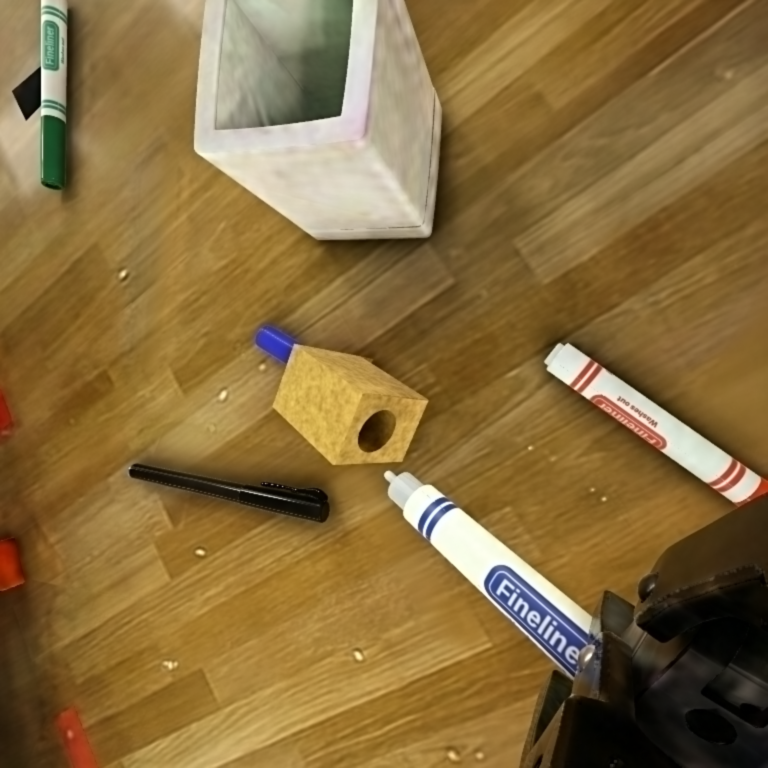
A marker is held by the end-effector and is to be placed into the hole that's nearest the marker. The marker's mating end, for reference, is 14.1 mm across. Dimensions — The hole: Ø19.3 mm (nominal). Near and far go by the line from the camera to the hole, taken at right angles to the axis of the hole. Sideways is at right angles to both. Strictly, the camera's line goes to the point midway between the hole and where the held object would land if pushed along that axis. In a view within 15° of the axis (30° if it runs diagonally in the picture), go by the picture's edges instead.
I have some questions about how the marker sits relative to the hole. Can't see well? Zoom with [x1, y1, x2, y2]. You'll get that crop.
[270, 340, 500, 570]
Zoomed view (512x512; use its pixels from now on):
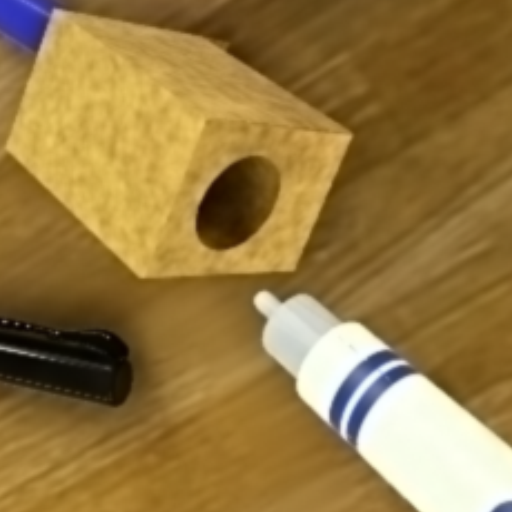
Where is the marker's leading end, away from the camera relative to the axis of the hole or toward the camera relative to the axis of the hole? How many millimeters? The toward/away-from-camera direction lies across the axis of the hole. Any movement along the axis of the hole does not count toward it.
4.3 mm toward
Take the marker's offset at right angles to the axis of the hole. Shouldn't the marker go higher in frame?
Yes
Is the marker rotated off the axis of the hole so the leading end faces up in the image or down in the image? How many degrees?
1 degree up
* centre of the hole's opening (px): (239, 203)
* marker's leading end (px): (257, 295)
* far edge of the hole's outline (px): (263, 224)
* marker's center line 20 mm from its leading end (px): (341, 369)
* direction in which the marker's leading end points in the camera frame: [-0.62, -0.42, 0.66]
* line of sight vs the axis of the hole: 52 degrees
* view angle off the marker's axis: 56 degrees
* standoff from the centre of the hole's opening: 18.2 mm
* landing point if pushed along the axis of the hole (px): (191, 238)
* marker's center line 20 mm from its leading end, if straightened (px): (342, 369)
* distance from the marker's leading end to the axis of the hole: 10.9 mm
